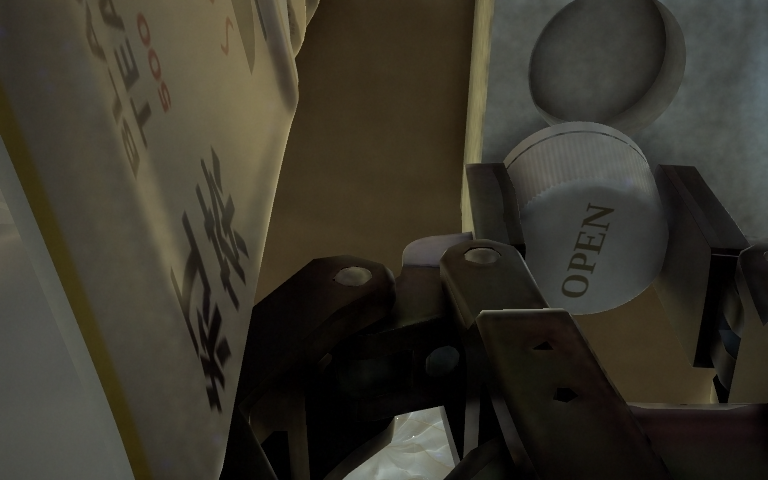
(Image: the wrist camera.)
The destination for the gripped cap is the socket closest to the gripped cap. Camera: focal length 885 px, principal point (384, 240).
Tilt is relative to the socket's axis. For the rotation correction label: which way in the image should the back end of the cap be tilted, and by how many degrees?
Right, 3.9°
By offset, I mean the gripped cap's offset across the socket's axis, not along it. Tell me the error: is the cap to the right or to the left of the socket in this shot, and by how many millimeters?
To the left, 8.4 millimeters
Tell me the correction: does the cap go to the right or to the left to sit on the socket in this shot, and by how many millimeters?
To the right, 8.4 millimeters
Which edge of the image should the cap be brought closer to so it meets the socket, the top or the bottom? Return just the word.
top
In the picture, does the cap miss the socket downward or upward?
It misses downward in the picture.
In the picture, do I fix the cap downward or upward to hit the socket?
Fix it upward in the picture.
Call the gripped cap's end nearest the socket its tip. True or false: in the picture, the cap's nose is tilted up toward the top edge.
True
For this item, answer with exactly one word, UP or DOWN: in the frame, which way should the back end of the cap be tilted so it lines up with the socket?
UP
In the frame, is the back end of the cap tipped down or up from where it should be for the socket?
down
